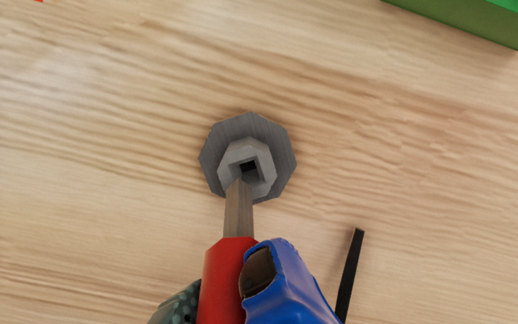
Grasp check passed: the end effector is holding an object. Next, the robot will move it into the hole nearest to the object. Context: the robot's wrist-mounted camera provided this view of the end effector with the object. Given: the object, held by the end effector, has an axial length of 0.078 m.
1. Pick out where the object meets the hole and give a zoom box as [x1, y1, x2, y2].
[180, 100, 300, 220]
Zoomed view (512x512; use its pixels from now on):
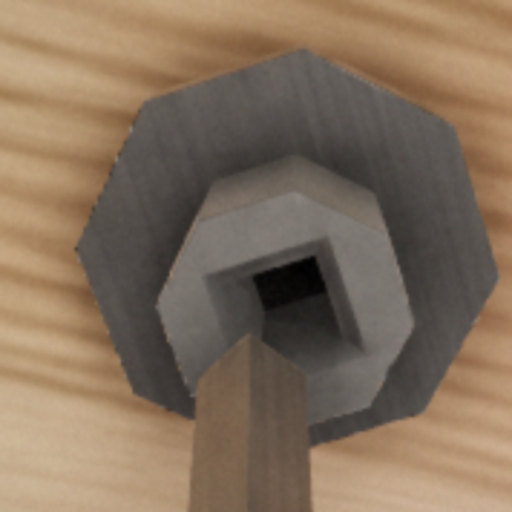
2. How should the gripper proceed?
Tilt the object's tail end 4° to the left and 18° nearer to the camera, pivoting on its leading end. Twist it 29° clockwise, as seen from its tail end. Move the object 3 mm to the right and 4 mm nearer to the camera. Then push it straight in.
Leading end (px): x=252, y=366
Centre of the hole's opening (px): x=285, y=316
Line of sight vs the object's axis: 39°
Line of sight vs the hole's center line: 18°
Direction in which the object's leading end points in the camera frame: [-0.05, -0.56, 0.83]
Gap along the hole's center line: 5 mm
